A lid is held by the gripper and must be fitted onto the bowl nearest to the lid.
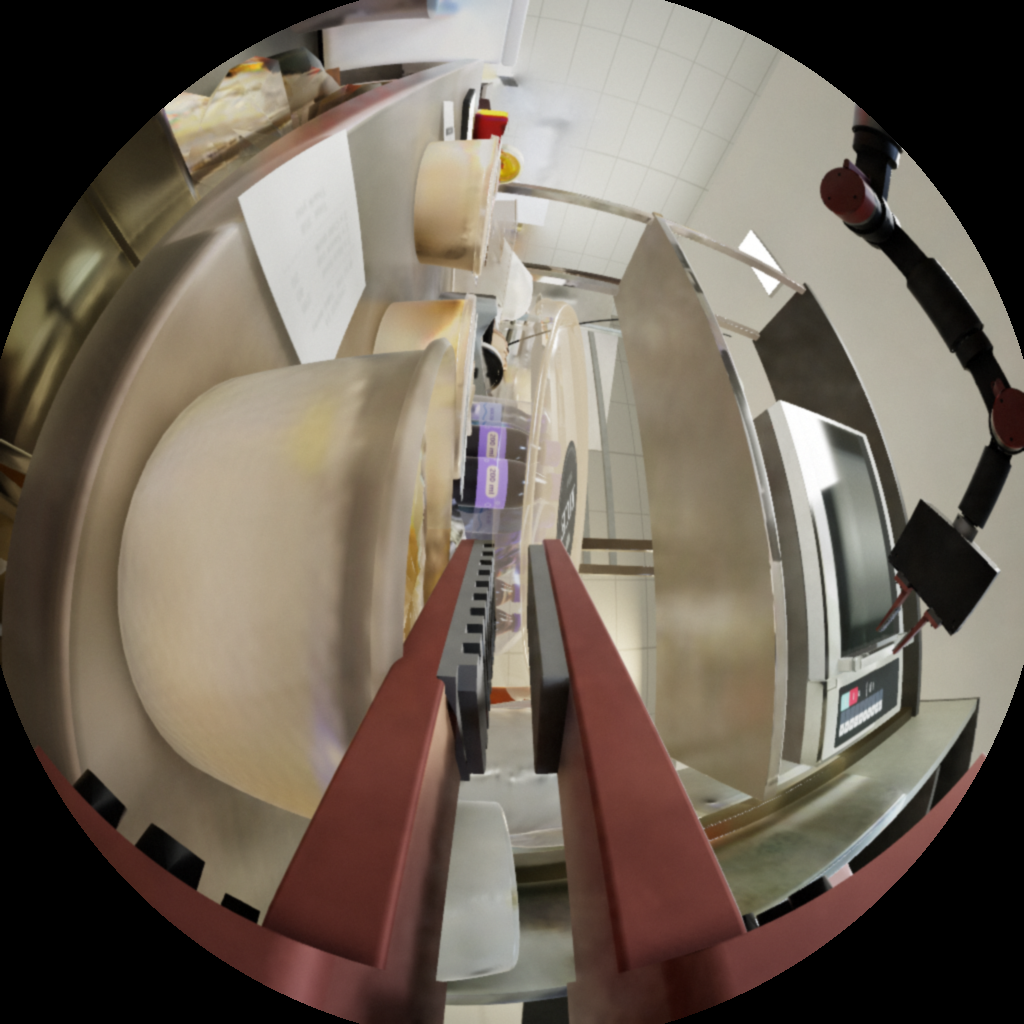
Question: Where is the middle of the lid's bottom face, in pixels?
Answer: (555, 501)
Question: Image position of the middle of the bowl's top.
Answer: (439, 598)
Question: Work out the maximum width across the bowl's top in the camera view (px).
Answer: 516 px
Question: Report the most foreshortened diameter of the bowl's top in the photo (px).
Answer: 47 px
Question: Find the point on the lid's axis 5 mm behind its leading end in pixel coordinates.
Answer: (568, 502)
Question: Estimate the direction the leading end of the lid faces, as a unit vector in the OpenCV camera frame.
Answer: [-0.96, -0.08, 0.27]
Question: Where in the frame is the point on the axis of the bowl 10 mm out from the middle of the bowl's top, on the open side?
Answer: (472, 600)
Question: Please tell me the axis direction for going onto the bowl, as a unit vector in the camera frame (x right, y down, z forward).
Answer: [-0.99, -0.06, -0.13]
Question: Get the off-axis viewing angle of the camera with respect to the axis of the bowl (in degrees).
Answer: 87 deg
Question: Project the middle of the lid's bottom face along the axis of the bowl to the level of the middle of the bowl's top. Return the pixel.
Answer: (448, 494)
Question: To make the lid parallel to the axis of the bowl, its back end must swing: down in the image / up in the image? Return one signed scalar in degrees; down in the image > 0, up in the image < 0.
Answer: -3
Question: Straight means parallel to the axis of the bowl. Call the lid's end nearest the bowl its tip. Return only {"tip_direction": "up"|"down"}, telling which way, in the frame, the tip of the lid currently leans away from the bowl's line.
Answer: {"tip_direction": "up"}
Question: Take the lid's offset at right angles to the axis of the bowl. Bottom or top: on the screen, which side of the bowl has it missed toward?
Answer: top
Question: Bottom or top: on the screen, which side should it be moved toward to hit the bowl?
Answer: bottom
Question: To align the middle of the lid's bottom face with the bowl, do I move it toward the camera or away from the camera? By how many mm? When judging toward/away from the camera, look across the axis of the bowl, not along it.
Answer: toward, 27.0 mm
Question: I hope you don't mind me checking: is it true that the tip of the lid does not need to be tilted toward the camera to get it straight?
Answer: No
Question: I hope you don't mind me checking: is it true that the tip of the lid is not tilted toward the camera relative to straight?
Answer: Yes
